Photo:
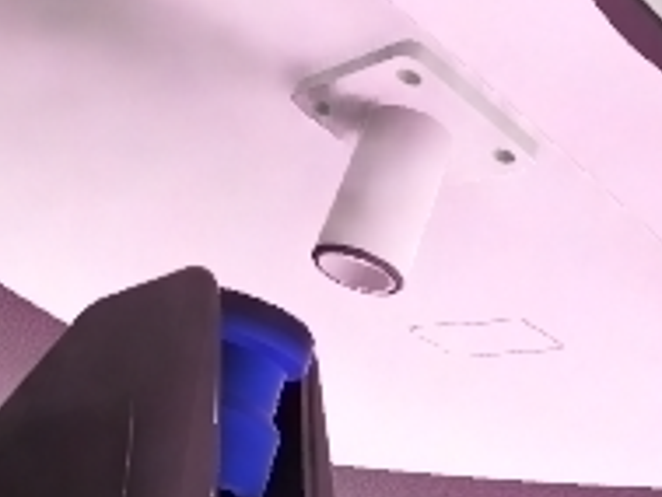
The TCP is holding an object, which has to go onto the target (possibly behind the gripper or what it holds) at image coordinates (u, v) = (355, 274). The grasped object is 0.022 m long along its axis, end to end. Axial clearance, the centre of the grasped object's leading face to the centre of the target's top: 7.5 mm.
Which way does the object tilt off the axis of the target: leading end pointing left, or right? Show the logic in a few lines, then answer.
Leading end at (237, 316)
10 mm back along its center line: (199, 429)
If it were straight, that would be at (189, 425)
The difference has a component of 11.5 px right
At about 12.58 px/mm, that's 11.5 / 12.58 = 0.9 mm
Its back end leans asin(0.9 / 10) = 5° that way, so its leading end points left
Final answer: Left
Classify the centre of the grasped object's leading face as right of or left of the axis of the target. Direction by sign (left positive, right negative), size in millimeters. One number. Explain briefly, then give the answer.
Leading end at (237, 316), target at (355, 274)
Gap along the axis ≈ 7.5 mm
Pushed straight on, it lands at (270, 238)
Its miss has a component of 92.5 px left
Scale that way ≈ 11.78 px/mm
Offset = 92.5 / 11.78 = 7.9 mm
Final answer: 7.9
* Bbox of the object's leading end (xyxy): [158, 279, 317, 349]
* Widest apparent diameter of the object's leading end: 166 px
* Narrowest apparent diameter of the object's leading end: 49 px
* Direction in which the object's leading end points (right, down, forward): [0.29, -0.84, 0.46]
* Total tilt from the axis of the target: 5°
